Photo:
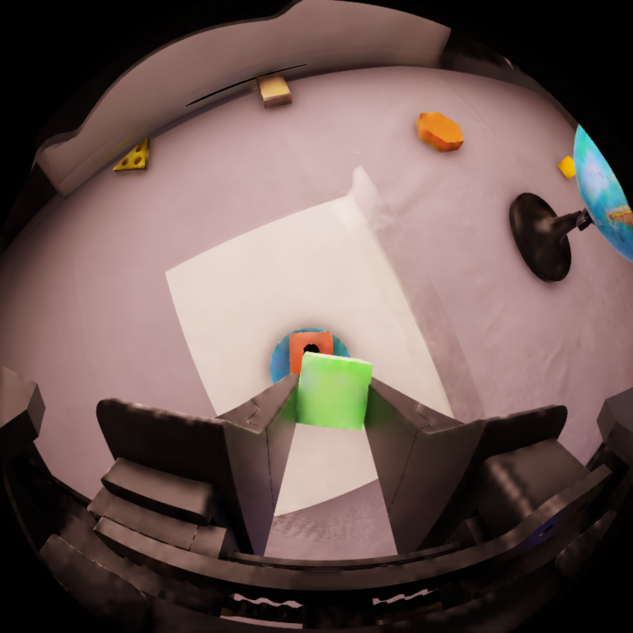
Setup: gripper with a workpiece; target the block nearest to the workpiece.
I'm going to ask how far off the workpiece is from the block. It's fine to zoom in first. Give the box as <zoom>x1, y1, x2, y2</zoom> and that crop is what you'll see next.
<zoom>240, 290, 400, 450</zoom>
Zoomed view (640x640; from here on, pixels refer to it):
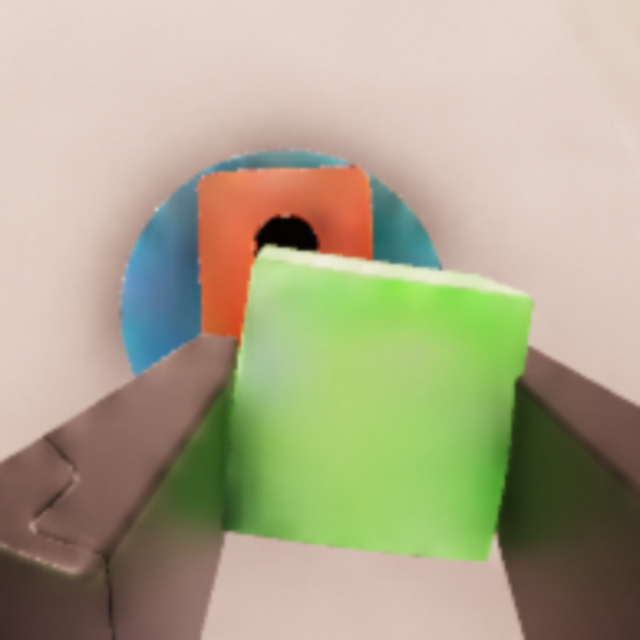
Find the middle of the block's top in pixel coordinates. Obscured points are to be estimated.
(288, 315)
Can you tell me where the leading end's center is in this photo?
(357, 371)
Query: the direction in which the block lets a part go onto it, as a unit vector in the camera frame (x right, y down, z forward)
[-0.02, 0.12, 0.99]
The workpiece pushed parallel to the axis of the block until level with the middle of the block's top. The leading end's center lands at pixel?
(343, 344)
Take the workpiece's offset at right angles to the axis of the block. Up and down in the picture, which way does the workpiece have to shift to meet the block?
Up
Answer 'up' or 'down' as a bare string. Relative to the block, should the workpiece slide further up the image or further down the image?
up
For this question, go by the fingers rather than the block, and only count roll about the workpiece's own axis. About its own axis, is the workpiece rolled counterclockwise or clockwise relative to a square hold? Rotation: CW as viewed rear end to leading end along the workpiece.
Clockwise
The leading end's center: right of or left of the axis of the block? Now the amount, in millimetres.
Right, 8.1 mm
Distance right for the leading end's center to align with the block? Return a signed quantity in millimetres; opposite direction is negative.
-8.1
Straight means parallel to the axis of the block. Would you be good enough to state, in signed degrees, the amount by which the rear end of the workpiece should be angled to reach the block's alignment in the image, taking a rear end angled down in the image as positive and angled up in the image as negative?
-2°
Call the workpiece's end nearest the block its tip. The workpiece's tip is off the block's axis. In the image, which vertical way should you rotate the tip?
Down
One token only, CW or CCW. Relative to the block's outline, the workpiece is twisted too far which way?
CW
